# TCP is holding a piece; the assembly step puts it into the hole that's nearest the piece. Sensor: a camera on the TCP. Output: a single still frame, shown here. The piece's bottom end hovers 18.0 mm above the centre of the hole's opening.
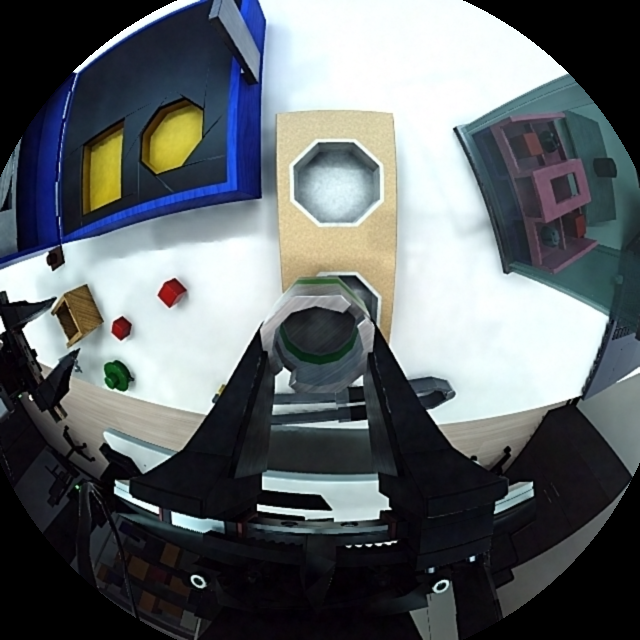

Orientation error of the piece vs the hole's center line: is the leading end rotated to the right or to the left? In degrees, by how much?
0 degrees
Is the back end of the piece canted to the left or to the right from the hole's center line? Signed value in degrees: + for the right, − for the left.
0
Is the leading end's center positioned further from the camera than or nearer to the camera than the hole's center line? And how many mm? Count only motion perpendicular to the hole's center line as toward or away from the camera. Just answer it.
nearer, 4.6 mm
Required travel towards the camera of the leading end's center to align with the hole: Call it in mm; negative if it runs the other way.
-4.6
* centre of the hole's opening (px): [338, 313]
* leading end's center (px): [319, 318]
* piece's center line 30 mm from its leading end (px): [317, 350]
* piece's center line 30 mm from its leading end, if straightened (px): [316, 349]
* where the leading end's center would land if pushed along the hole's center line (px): [320, 306]
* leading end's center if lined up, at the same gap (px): [340, 327]
